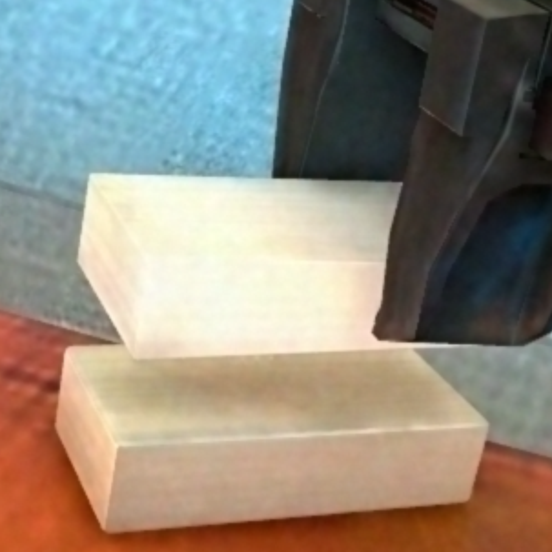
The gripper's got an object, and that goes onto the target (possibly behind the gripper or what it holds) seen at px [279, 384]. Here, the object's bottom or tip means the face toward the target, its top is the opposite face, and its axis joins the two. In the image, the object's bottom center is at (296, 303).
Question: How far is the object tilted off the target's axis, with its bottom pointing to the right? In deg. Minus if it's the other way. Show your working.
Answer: Bottom at (296, 303)
10 mm back along its center line: (309, 244)
If it were straight, that would be at (308, 242)
The difference has a component of 1.2 px to the right
At about 6.74 px/mm, that's 1.2 / 6.74 = 0.2 mm
Its top leans asin(0.2 / 10) = 1° that way, so its bottom points to the left
Final answer: -1
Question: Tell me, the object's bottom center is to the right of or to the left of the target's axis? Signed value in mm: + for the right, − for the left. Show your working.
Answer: Bottom at (296, 303), target at (279, 384)
Gap along the axis ≈ 13.8 mm
Pushed straight on, it lands at (279, 383)
Its miss has a component of 0.1 px to the right
Scale that way ≈ 6.44 px/mm
Offset = 0.1 / 6.44 = 0.0 mm
Final answer: 0.0
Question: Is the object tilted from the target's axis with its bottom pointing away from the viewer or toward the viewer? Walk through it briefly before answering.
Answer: If it were straight, the object would be seen about 67° from end-on
It's seen about 64° from end-on
Its top leans 67 - 64 = 3° toward the viewer, so its bottom points away from the viewer
Final answer: Away
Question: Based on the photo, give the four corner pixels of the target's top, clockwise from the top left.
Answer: (61, 343), (403, 336), (495, 424), (116, 446)
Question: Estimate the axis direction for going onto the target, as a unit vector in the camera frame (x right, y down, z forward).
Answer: [-0.18, 0.92, 0.35]
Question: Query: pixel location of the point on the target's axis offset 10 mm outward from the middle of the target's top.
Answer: (291, 326)
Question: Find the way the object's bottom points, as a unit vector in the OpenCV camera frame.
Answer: [-0.19, 0.89, 0.40]
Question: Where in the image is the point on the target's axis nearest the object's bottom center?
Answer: (295, 303)
